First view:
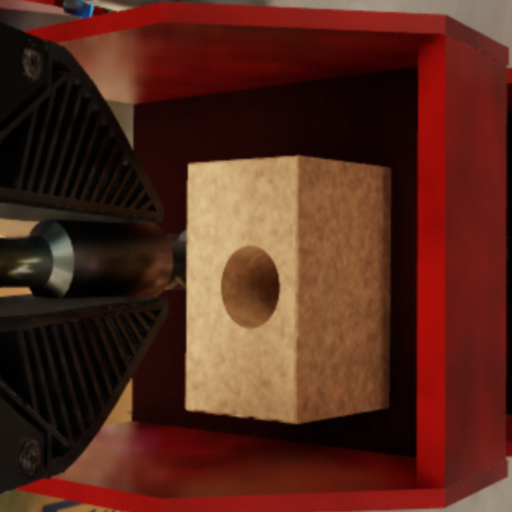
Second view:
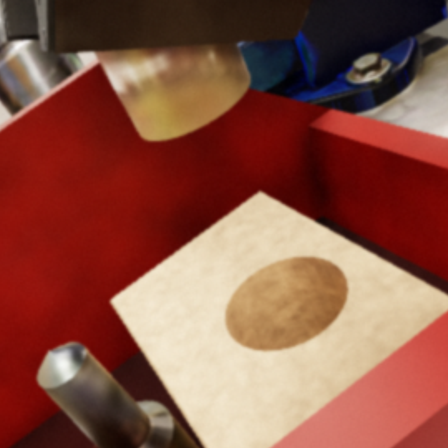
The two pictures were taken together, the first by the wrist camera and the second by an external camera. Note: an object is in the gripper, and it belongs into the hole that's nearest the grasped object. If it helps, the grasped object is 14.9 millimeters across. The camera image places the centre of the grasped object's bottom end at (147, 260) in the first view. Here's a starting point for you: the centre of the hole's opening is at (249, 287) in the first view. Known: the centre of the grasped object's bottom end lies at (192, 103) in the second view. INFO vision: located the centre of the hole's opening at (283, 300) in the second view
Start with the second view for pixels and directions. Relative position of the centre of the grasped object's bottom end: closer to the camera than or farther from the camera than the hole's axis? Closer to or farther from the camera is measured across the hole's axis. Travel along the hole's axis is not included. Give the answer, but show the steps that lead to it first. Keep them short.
The second view: leading end at (192, 103), hole at (283, 300)
The first view: leading end at (147, 260), hole at (249, 287)
Let g be the gap along the axis, d the offset away from the second view's camera, and s the offset to the right in the second view
s ≈ 0.8 mm
In the second view it looks 26.4 mm out along the axis: 0.75 g + 0.66 d = 26.4
In the first view it looks -5.6 mm across the axis (down is positive): -0.95 d + 0.32 s = -5.6
Solving: g = 29.8 mm, d = 6.2 mm
Answer: Farther
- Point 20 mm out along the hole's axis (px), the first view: (177, 288)
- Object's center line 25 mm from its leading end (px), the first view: (31, 262)
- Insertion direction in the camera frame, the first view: [0.55, 0.01, 0.84]
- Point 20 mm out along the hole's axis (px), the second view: (229, 191)
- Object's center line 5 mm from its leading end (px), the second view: (174, 66)
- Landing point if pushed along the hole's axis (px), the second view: (276, 274)
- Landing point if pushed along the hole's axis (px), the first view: (258, 261)
